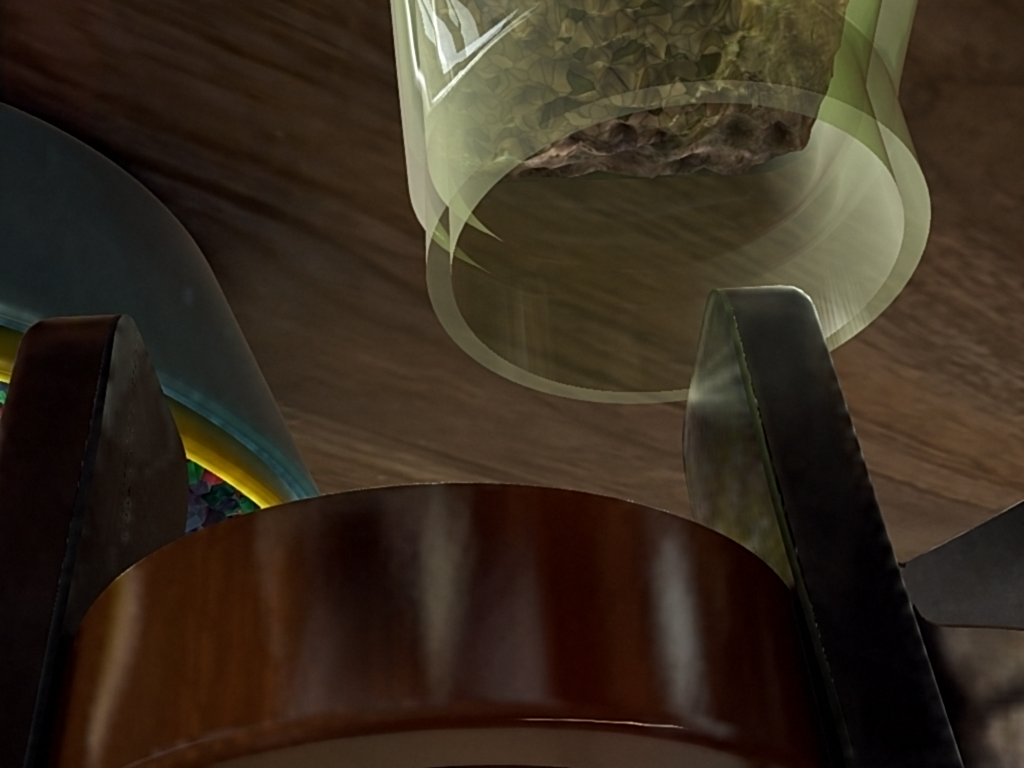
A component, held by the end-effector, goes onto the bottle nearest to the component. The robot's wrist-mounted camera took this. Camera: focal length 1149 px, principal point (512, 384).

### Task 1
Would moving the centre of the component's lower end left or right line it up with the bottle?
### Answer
right
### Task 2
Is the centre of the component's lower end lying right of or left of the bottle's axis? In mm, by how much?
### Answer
18.3 mm left
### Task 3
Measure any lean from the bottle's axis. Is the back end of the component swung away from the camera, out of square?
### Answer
No
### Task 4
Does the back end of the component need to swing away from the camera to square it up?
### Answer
Yes
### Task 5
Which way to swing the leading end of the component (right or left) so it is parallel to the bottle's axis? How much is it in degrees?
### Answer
1.3 degrees right
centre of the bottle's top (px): (674, 271)
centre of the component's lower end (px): (448, 678)
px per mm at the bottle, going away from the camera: 8.1
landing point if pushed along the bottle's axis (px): (439, 295)
